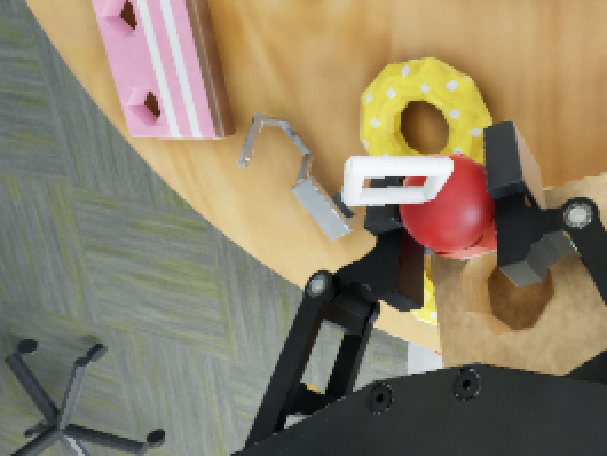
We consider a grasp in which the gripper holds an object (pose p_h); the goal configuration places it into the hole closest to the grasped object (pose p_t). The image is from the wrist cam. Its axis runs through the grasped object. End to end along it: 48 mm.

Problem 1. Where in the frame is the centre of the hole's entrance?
(505, 282)
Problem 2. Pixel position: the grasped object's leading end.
(472, 211)
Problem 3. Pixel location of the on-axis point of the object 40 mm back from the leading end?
(380, 176)
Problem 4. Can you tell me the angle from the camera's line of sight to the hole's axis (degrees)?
19°
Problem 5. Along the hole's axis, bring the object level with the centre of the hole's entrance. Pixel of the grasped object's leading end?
(483, 217)
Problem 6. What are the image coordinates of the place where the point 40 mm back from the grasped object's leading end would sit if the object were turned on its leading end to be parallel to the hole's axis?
(387, 159)
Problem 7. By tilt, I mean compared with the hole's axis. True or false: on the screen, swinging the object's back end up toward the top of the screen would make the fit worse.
False
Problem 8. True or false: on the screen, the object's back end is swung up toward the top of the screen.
False
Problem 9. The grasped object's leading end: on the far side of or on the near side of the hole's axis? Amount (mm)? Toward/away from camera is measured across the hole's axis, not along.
Far side, 12.8 mm
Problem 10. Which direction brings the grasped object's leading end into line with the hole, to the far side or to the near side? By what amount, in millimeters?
Near side, 12.8 mm
